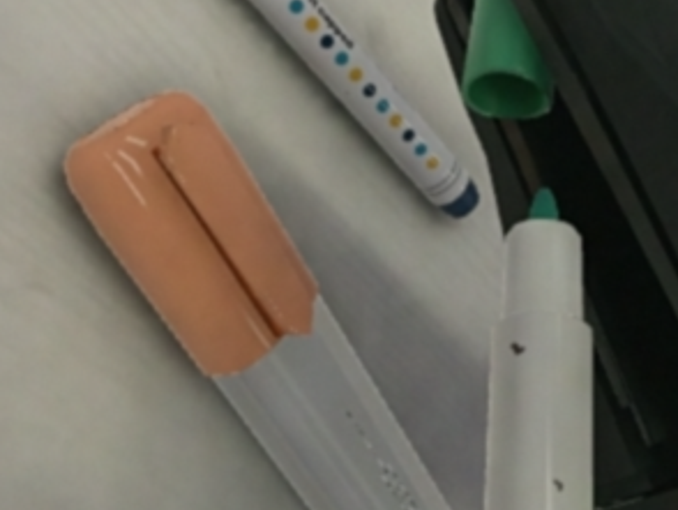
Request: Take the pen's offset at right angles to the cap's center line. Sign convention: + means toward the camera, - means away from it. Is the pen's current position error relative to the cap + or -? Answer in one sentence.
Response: The error is -.

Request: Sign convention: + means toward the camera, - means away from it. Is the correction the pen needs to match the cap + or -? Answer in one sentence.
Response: The correction is +.

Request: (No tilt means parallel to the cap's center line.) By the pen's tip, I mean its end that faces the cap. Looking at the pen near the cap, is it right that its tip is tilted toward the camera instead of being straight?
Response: Yes

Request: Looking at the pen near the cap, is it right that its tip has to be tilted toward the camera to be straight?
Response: No

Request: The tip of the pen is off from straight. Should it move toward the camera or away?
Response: away

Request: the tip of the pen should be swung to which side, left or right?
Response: right

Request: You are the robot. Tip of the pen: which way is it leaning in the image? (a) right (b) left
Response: b

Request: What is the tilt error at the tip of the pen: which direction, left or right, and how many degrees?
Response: Left, 4.6°

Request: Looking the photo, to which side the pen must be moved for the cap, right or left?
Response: Left
